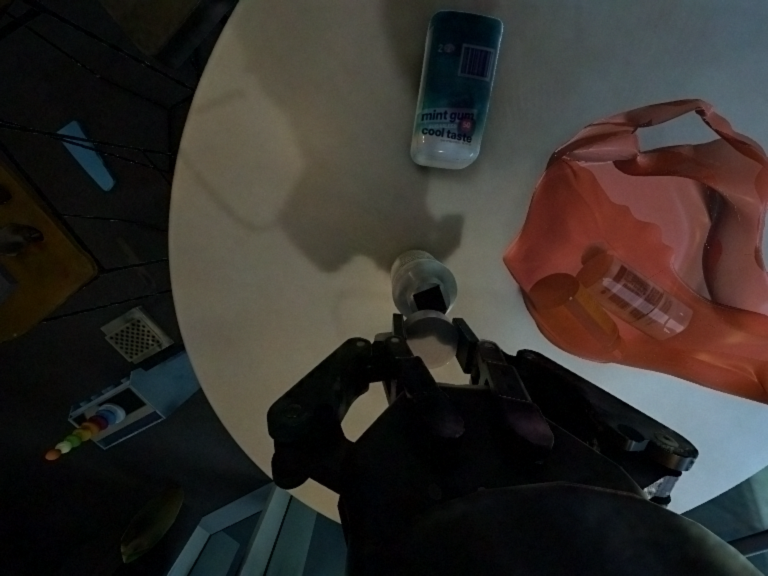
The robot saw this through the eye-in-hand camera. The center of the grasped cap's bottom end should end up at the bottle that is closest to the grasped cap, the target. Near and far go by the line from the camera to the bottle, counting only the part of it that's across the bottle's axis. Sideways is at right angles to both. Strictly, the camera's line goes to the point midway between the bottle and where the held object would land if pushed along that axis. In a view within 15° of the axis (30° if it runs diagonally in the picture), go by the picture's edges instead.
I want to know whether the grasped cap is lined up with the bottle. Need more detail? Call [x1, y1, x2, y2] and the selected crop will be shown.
[360, 240, 510, 390]
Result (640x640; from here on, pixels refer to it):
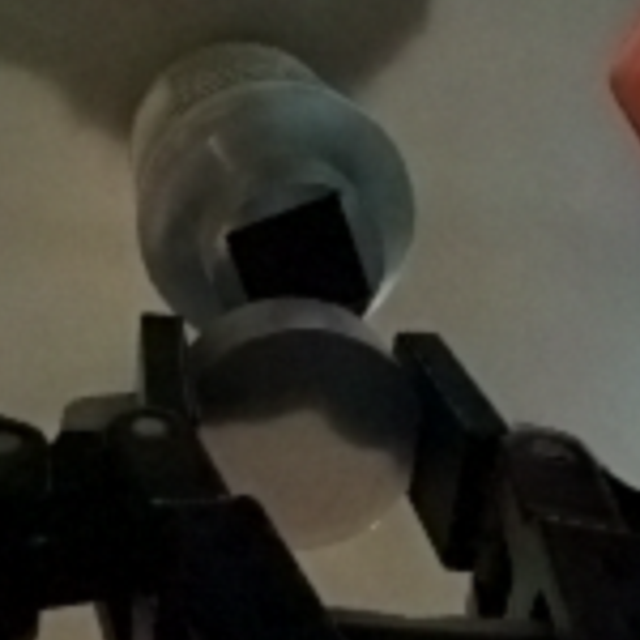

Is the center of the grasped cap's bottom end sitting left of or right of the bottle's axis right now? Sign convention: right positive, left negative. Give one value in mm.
-11.9

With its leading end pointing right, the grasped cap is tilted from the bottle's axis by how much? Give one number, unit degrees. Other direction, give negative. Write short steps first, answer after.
Leading end at [285, 405]
10 mm back along its center line: [295, 435]
If it were straight, that would be at [296, 436]
The difference has a component of 0.2 px left
At about 6.32 px/mm, that's 0.2 / 6.32 = 0.0 mm
Its tail end leans asin(0.0 / 10) = 0° that way
Answer: 0

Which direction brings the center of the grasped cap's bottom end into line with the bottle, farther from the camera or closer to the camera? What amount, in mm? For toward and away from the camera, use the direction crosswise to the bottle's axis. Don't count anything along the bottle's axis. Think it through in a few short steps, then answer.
Leading end at [285, 405], bottle at [298, 265]
Gap along the axis ≈ 15.0 mm
Pushed straight on, it lands at [270, 365]
Its miss has a component of 81.2 px farther from the camera
Scale that way ≈ 5.05 px/mm
Offset = 81.2 / 5.05 = 16.1 mm
Answer: 16.1 mm closer

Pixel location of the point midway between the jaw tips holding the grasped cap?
[280, 373]

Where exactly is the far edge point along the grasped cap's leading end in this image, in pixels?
[327, 498]

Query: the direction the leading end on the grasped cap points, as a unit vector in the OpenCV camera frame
[0.02, -0.27, 0.96]

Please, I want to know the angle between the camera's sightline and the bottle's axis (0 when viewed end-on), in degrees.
24

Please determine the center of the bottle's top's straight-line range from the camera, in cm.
17.5 cm

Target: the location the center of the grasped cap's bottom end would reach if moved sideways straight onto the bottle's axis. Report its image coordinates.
[316, 298]
